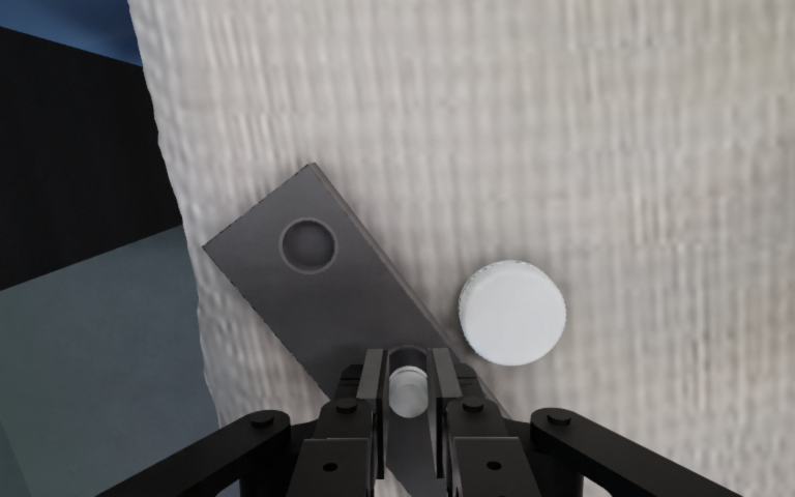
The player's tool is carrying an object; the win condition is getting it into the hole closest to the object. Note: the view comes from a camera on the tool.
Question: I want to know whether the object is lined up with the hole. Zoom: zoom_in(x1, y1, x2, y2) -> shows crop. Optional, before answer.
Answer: zoom_in(330, 300, 460, 430)
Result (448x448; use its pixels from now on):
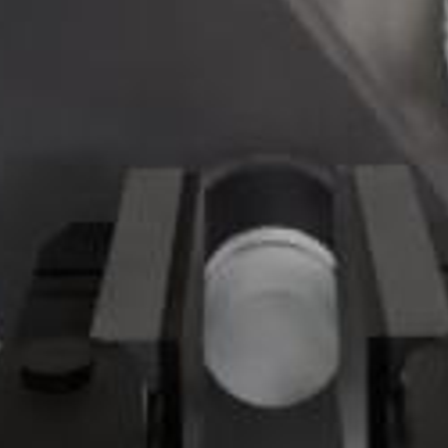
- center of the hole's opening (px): [267, 244]
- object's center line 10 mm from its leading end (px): [272, 347]
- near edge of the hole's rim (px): [267, 163]
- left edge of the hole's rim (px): [181, 243]
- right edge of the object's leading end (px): [345, 293]
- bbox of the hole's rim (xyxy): [181, 165, 354, 321]
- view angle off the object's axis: 29°
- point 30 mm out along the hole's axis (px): [268, 399]
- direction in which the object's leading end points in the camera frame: [0.02, -0.22, 0.97]
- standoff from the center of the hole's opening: 15.9 mm
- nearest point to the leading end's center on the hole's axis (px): [268, 319]
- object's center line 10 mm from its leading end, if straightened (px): [272, 346]
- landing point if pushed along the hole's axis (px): [272, 220]

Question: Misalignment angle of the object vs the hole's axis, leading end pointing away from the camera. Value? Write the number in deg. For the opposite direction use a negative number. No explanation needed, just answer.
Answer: 0

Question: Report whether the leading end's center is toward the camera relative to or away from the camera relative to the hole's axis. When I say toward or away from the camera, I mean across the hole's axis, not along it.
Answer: toward

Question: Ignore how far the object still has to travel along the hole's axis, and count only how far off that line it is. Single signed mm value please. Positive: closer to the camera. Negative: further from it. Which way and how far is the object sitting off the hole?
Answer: 2.8
